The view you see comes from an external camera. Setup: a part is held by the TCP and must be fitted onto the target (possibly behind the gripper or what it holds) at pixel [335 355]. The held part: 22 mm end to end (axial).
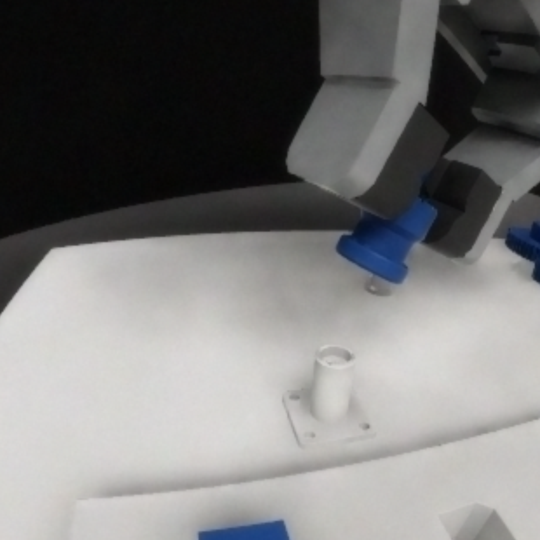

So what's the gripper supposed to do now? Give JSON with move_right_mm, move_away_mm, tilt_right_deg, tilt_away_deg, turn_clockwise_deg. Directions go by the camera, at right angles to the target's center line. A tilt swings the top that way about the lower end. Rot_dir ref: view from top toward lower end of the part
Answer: {"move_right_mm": -3.7, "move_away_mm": -2.9, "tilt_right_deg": -20, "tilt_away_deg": -14, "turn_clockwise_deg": 0}
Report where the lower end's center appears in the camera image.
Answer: [367, 267]
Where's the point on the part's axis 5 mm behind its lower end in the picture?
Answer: [380, 243]
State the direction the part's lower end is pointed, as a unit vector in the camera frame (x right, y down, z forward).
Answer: [-0.45, 0.84, 0.32]
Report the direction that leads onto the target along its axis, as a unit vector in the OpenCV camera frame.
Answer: [-0.09, 0.84, 0.54]
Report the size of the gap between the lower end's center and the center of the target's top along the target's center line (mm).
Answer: 18
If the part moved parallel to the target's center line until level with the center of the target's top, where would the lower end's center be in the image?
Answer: [355, 350]
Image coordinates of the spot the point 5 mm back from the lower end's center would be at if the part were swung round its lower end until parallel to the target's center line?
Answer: [371, 241]
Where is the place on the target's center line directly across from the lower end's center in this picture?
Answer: [346, 269]
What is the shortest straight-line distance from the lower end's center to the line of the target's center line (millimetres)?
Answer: 5
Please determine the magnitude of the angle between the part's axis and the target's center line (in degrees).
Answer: 24
